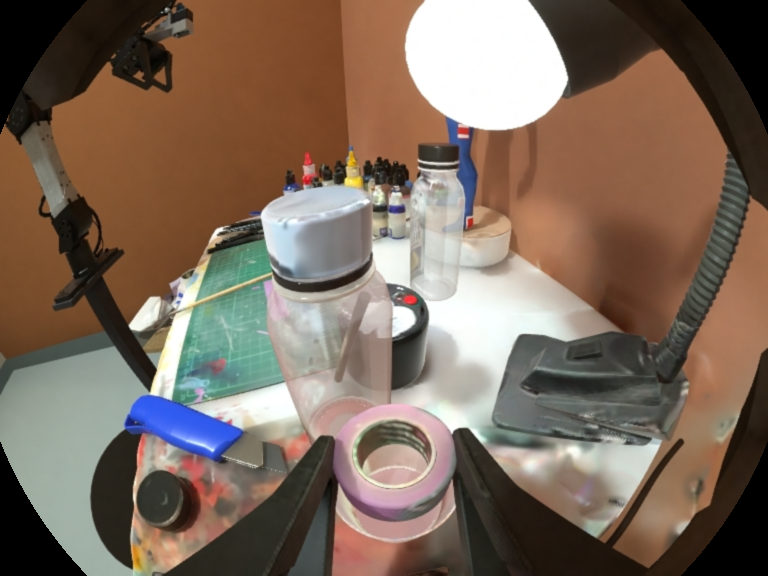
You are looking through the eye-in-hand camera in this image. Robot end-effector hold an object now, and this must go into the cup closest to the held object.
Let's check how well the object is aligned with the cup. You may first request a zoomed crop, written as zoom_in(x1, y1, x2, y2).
zoom_in(250, 336, 490, 576)
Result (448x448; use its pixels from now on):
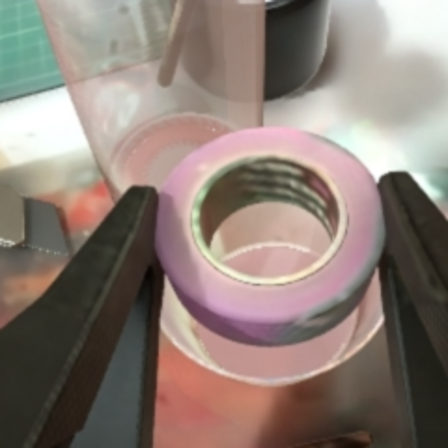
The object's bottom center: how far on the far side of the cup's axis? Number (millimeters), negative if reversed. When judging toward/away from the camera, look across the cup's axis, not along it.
0.3
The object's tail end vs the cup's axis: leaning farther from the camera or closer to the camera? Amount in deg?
Farther, 5°
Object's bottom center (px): (271, 252)
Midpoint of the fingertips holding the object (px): (269, 201)
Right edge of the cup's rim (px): (394, 250)
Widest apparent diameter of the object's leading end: 208 px
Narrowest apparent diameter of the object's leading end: 176 px
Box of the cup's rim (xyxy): [147, 158, 394, 376]
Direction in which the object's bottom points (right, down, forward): [0.05, 0.87, 0.49]
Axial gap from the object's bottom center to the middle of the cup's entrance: 5.6 mm
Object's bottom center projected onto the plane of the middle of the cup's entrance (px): (271, 260)
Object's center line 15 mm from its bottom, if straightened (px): (270, 226)
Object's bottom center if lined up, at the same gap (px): (270, 253)
